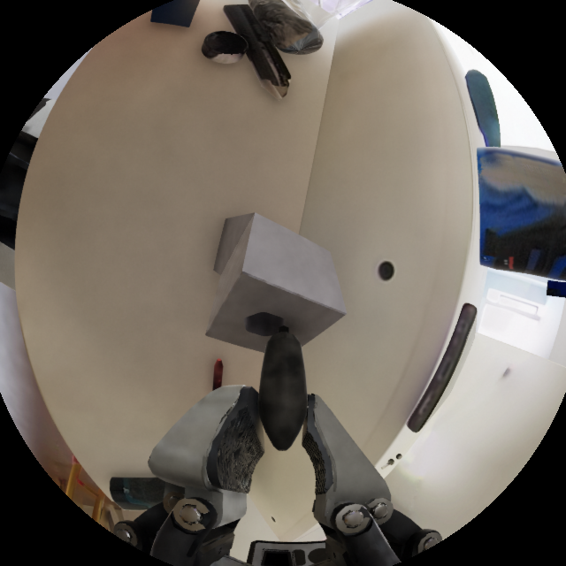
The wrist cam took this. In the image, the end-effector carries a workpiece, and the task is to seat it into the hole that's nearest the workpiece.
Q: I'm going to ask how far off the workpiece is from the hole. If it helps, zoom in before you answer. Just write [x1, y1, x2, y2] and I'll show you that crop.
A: [150, 230, 390, 470]
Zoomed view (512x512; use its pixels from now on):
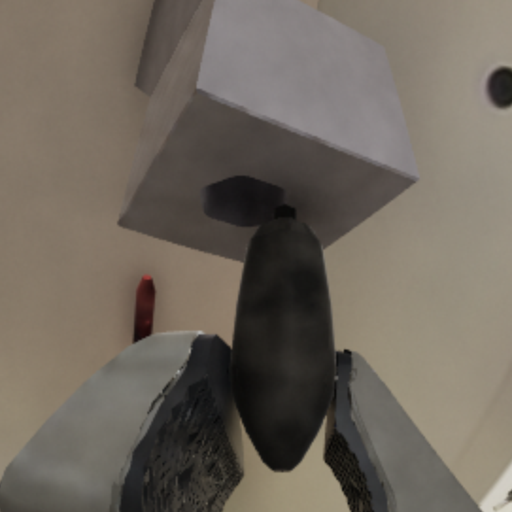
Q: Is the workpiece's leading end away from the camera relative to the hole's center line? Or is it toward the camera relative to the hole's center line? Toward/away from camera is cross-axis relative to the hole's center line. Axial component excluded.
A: Away
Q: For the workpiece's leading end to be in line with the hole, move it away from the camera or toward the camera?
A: Toward
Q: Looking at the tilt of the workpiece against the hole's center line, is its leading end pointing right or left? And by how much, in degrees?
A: Right, 1.6 degrees
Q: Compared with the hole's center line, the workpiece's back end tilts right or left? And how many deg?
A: Left, 1.6 degrees
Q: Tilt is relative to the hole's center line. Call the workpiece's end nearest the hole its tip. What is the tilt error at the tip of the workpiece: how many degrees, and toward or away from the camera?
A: 10.3° away from the camera
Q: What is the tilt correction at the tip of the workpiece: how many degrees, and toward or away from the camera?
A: 10.3° toward the camera
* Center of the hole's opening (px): (244, 203)
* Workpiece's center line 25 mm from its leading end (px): (283, 307)
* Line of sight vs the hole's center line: 56.9 degrees
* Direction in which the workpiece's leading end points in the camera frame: [0.01, -0.57, 0.82]
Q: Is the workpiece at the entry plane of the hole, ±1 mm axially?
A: Yes
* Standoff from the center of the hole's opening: 0.9 mm
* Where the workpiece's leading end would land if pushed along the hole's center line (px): (284, 209)
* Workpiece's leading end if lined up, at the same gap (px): (243, 207)
